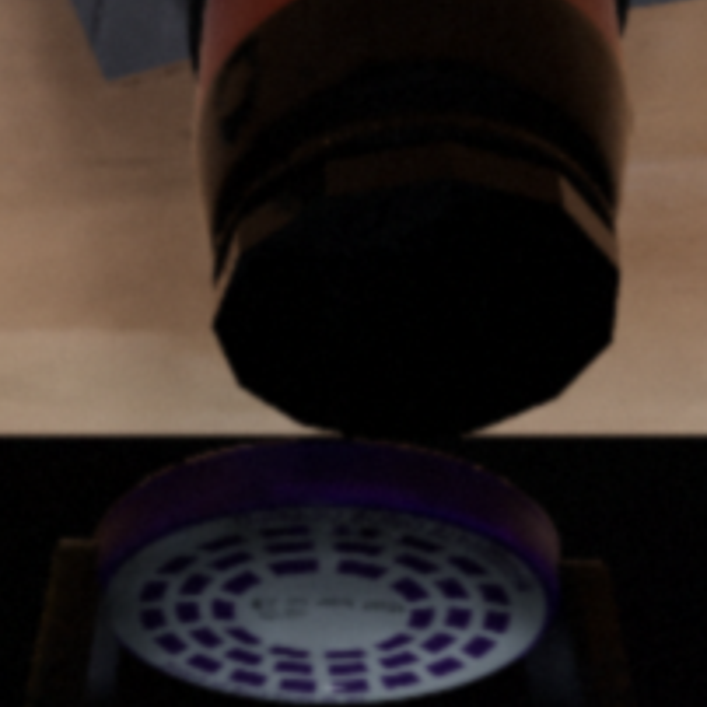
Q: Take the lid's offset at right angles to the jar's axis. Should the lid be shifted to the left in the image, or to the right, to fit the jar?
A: It should be shifted to the right.

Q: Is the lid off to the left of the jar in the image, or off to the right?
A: It's off to the left.

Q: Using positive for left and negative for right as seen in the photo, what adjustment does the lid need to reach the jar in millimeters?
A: -13.8 mm

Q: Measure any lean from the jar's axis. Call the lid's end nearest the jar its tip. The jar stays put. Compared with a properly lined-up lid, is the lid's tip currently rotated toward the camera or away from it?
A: The tip is rotated 3° away from the camera.

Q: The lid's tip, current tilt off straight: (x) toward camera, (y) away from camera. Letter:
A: y

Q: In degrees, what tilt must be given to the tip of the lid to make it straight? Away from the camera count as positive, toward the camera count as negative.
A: -3°

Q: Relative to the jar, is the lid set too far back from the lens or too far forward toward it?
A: Too far back from the lens, 11.8 mm.

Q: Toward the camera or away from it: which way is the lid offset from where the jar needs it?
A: Away
